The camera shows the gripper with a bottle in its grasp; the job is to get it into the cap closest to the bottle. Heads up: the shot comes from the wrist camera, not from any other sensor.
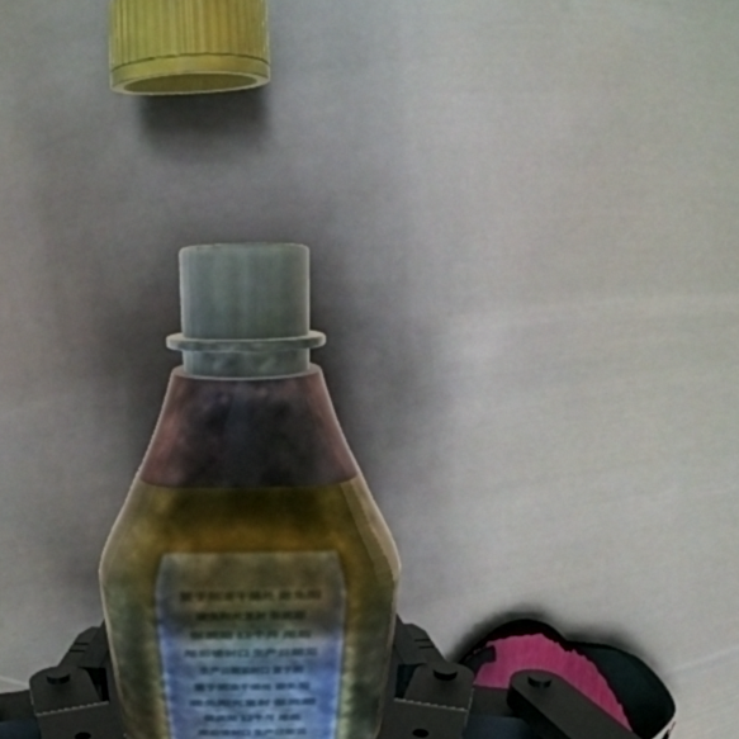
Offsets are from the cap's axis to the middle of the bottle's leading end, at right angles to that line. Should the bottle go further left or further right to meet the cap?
left
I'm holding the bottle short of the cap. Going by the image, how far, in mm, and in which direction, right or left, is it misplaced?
9 mm, right
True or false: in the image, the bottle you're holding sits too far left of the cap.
False
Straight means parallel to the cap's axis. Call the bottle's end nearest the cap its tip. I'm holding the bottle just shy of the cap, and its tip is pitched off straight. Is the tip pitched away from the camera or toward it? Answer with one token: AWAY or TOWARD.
AWAY
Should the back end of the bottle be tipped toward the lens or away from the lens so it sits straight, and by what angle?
Away from the lens, 11°
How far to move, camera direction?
3 mm away from the camera.
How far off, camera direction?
3 mm too close to the camera.
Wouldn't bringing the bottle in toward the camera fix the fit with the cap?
No
